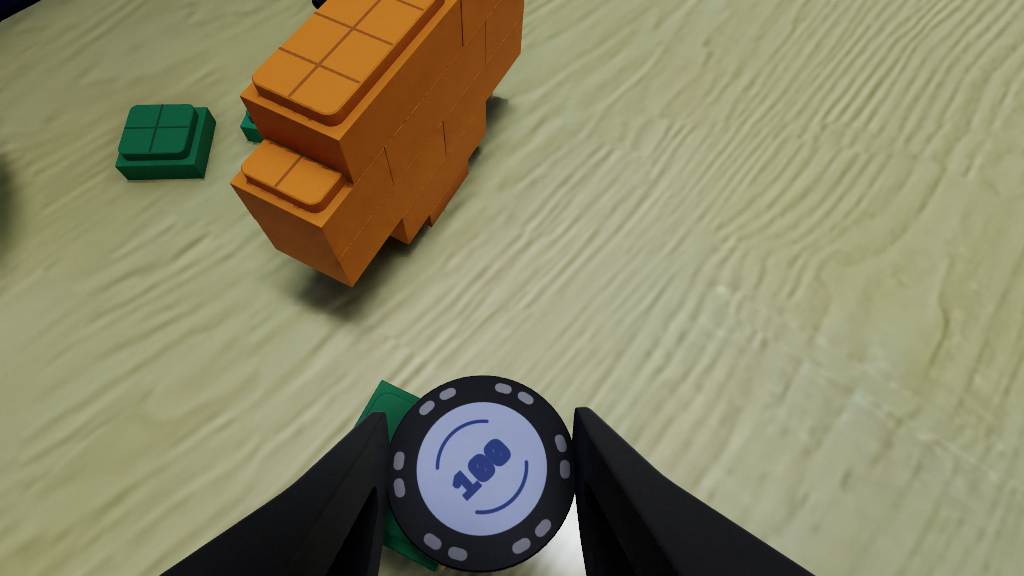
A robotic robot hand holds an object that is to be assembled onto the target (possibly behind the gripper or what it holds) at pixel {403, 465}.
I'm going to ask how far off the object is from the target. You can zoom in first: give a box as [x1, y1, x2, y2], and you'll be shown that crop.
[150, 46, 680, 576]
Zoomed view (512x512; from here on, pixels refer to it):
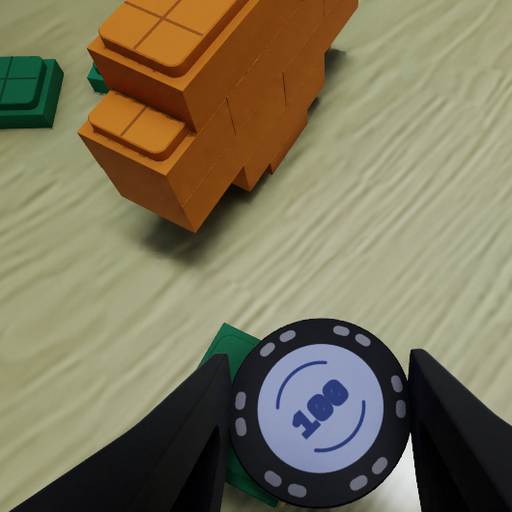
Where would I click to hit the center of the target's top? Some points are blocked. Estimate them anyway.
(244, 405)
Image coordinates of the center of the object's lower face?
(320, 408)
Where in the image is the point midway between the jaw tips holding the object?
(320, 372)
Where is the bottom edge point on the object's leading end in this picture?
(318, 509)
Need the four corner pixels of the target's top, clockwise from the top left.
(223, 329), (323, 377), (268, 491), (161, 435)
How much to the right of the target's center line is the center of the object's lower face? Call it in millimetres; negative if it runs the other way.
17.3
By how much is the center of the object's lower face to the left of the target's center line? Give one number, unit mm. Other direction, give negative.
-17.3
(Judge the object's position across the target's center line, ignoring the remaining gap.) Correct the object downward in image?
No
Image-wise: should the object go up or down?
Up
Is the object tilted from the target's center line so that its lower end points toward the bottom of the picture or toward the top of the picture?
down
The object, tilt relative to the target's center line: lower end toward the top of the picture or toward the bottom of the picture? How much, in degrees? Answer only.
5° down
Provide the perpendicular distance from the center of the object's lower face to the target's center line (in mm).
17.4
